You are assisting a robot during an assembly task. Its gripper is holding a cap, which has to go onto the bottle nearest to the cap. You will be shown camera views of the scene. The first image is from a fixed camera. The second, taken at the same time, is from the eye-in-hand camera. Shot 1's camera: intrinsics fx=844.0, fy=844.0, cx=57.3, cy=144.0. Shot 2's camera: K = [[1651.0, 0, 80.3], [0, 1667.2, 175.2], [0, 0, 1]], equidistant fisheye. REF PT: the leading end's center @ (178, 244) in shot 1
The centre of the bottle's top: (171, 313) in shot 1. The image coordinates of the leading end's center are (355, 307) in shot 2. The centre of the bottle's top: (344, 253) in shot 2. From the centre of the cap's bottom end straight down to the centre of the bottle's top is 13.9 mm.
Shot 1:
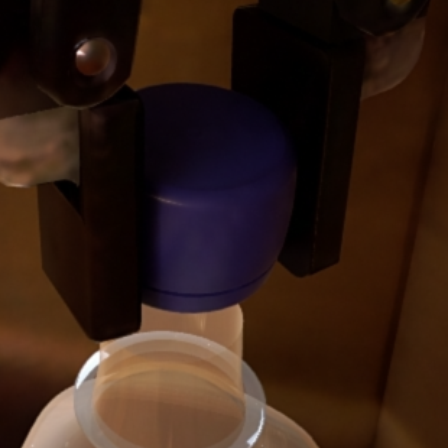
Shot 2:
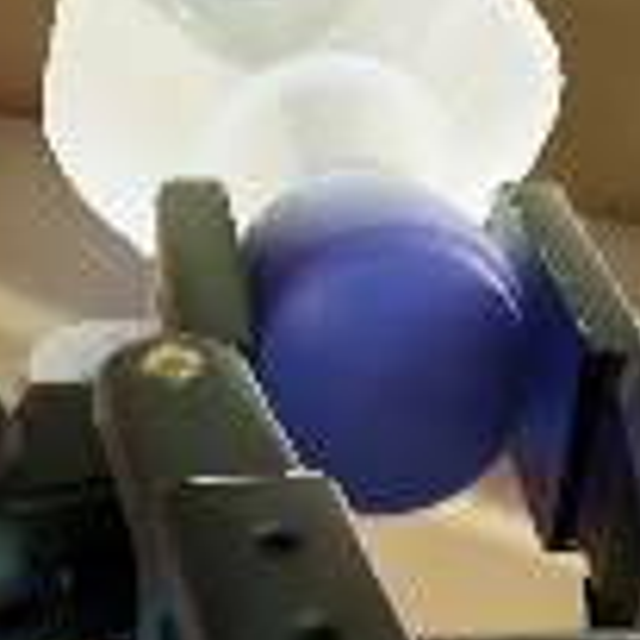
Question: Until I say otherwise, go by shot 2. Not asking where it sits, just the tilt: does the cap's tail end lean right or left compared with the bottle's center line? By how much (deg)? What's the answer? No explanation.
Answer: Right, 3.9°
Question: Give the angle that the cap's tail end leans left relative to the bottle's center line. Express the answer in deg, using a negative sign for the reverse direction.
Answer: -3.9
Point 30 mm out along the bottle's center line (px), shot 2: (378, 391)
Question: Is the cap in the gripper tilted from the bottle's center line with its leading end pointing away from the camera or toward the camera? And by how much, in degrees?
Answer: Away, 8.7°
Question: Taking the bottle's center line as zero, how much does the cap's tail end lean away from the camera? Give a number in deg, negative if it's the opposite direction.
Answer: -8.7
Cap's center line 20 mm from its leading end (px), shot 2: (386, 374)
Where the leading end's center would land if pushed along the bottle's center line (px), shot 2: (340, 248)
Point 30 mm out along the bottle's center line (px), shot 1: (177, 153)
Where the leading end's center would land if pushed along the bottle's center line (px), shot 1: (176, 314)
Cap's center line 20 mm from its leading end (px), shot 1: (192, 142)
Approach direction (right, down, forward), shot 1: [0.04, 0.88, 0.48]
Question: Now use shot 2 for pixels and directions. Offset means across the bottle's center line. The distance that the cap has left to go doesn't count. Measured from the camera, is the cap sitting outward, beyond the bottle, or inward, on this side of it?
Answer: Inward
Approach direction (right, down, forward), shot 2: [0.04, -0.39, 0.92]
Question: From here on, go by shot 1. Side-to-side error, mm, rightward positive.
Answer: 0.7 mm
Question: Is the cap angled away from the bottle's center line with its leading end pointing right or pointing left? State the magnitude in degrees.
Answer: Left, 3.9°
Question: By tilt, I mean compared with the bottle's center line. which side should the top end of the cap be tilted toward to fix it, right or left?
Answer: left
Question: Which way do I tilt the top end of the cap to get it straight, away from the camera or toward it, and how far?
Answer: Away from the camera, 8.7 degrees
